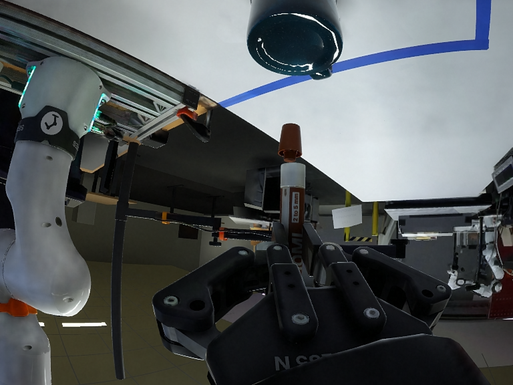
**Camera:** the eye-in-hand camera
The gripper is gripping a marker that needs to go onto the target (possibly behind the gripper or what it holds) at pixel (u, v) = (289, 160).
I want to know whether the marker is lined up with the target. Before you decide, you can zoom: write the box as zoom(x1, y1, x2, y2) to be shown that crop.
zoom(250, 130, 350, 230)
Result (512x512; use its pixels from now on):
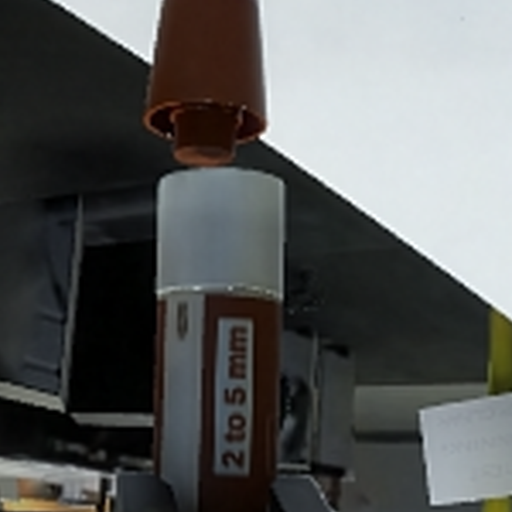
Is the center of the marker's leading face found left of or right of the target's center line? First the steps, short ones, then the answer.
Leading end at (221, 182), target at (204, 156)
Gap along the axis ≈ 5.9 mm
Pushed straight on, it lands at (223, 144)
Its miss has a component of 18.2 px right
Scale that way ≈ 6.84 px/mm
Offset = 18.2 / 6.84 = 2.7 mm
So: Right
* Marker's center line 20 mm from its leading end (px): (219, 322)
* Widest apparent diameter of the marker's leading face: 125 px
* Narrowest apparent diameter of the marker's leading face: 30 px
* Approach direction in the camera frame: [0.08, -0.98, 0.19]
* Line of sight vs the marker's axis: 76°
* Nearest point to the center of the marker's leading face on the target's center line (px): (202, 194)
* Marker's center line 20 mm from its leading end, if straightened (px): (214, 320)
